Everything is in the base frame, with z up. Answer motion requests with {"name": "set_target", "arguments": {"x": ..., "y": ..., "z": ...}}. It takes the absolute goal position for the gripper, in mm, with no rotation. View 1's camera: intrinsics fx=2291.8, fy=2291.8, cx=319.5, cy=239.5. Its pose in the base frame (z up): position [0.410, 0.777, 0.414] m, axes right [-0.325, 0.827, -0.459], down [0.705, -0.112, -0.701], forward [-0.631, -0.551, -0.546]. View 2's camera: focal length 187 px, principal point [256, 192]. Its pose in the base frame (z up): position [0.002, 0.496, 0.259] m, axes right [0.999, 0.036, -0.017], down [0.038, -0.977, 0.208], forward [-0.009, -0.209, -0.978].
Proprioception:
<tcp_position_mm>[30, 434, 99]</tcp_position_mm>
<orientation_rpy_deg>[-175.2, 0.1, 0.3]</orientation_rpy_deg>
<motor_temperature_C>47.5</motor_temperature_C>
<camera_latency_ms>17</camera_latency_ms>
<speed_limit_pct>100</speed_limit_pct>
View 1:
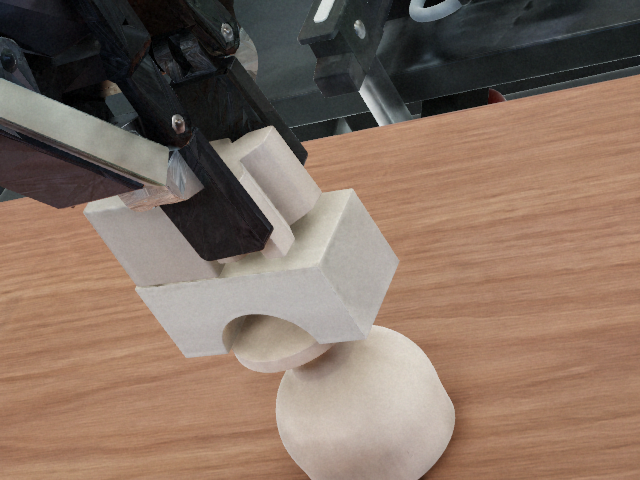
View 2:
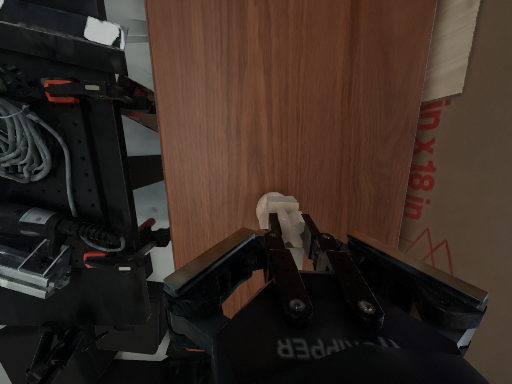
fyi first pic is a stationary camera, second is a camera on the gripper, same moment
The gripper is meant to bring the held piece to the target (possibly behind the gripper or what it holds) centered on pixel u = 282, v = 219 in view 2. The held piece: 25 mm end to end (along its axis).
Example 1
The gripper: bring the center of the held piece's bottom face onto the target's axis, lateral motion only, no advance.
{"name": "set_target", "arguments": {"x": 27, "y": 434, "z": 99}}
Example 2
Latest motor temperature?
47.5 C
